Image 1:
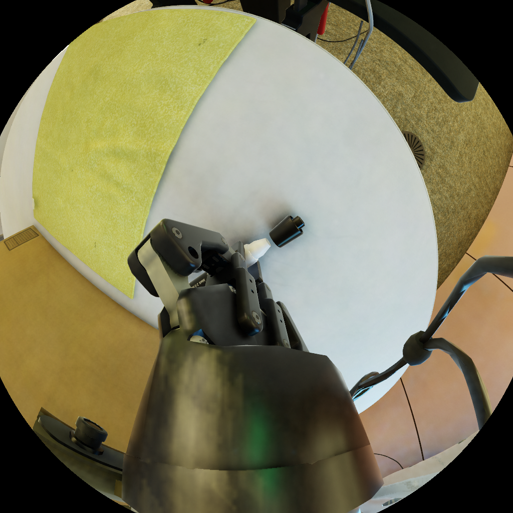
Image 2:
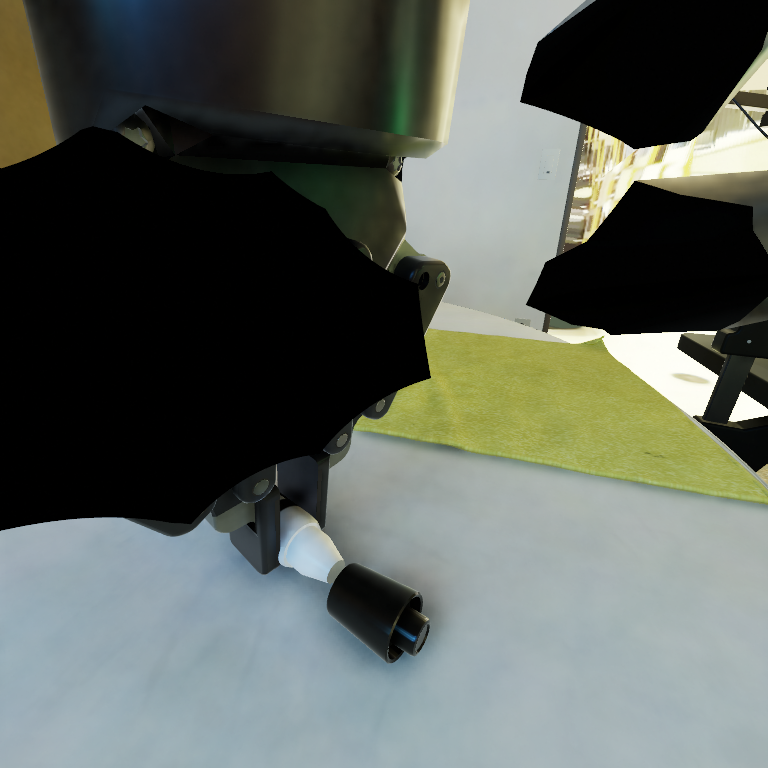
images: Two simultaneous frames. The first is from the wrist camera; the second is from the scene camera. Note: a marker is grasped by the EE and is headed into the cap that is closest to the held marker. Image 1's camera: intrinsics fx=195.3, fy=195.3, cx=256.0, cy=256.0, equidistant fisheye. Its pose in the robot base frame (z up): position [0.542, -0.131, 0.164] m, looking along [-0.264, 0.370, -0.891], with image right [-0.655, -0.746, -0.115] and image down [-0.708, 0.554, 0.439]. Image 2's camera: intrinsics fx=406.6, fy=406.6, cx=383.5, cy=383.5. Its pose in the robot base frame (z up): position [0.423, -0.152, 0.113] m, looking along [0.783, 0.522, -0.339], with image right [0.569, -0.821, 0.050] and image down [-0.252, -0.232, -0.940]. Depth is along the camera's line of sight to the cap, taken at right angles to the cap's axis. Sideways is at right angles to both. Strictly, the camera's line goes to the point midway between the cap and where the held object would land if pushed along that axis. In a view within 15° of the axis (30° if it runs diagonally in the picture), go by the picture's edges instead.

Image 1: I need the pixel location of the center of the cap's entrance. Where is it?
x=275, y=239

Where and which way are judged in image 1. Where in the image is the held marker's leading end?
x=268, y=242

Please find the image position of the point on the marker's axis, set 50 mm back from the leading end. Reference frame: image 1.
x=223, y=270

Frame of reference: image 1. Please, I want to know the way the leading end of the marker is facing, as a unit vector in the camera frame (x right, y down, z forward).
[0.81, -0.51, -0.30]

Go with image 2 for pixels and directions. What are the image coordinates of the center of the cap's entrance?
x=344, y=588

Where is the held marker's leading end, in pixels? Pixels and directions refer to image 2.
x=336, y=571

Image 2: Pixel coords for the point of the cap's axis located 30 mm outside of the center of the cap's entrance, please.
x=277, y=545

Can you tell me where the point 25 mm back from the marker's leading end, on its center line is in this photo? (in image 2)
x=287, y=532

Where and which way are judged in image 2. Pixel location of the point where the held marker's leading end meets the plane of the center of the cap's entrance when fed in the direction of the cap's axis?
x=349, y=579

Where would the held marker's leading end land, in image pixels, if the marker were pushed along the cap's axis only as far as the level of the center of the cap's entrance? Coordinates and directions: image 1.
x=273, y=238

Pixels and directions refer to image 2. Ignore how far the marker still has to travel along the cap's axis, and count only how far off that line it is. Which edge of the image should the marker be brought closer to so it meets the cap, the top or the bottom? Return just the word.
bottom

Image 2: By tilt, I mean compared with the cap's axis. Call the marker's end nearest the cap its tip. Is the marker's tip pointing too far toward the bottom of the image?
Yes

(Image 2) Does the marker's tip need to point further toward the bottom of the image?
No
